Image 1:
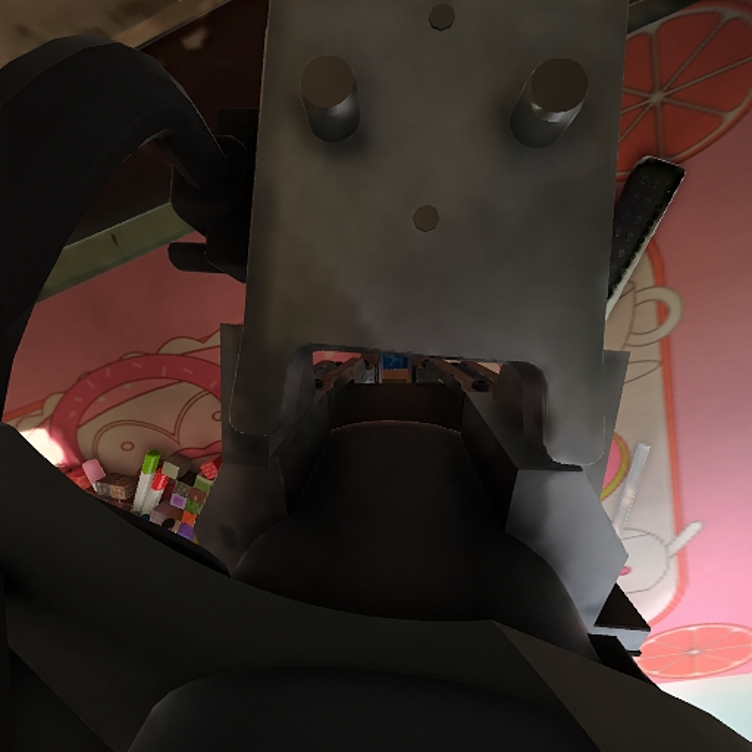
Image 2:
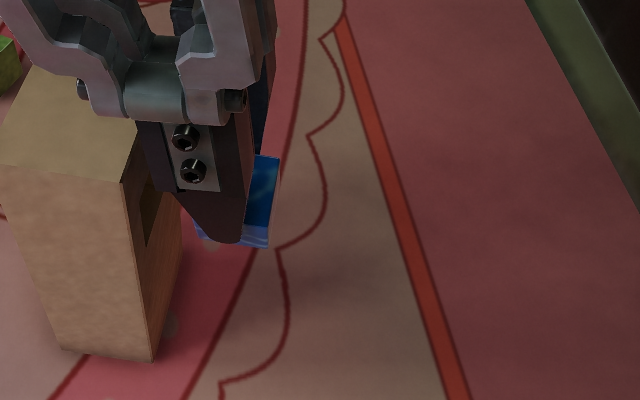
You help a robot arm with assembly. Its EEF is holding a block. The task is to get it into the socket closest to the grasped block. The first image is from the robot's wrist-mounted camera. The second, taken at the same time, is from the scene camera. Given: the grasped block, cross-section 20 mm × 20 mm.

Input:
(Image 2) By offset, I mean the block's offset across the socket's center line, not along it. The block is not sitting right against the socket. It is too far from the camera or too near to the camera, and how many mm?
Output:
Too near to the camera, by 3.8 mm.

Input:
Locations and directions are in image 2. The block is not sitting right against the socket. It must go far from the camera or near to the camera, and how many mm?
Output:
Far from the camera, by 3.8 mm.

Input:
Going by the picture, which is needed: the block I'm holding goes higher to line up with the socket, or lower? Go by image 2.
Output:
lower
